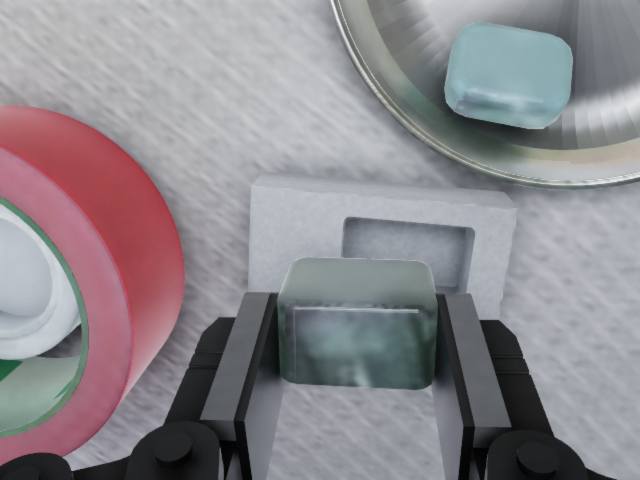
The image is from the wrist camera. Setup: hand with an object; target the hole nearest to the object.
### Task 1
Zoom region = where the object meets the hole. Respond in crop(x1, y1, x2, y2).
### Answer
crop(240, 60, 590, 410)
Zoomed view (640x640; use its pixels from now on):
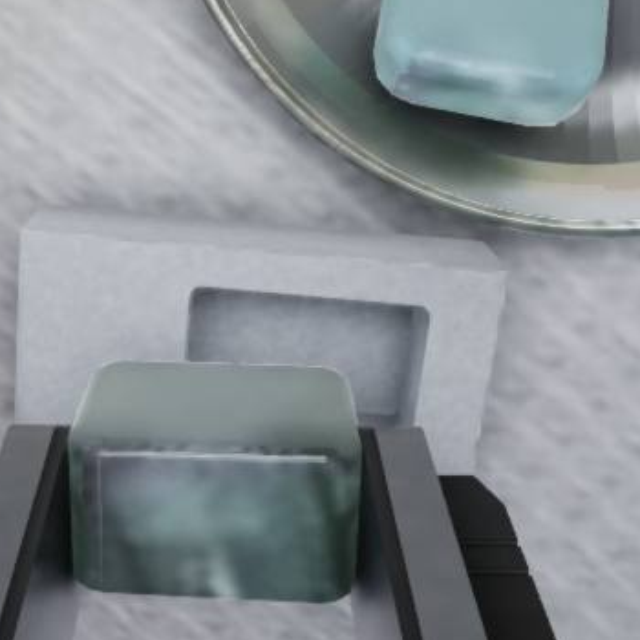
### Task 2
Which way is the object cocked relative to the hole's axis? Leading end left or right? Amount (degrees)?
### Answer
0°
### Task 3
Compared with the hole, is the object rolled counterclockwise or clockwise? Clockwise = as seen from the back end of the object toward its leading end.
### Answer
Counterclockwise
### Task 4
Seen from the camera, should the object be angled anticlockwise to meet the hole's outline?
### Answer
No
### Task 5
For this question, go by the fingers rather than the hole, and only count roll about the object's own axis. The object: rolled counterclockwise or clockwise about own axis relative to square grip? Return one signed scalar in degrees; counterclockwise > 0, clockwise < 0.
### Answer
-1
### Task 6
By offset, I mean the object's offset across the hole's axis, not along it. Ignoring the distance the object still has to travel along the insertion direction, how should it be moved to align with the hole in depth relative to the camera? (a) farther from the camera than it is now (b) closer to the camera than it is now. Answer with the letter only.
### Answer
a
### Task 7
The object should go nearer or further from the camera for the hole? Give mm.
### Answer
Further, 4.9 mm.
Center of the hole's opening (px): (301, 370)
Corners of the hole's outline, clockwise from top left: (190, 285), (432, 306), (409, 452), (178, 429)
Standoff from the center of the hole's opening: 33.7 mm
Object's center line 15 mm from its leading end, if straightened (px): (215, 480)
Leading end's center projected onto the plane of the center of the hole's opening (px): (226, 342)
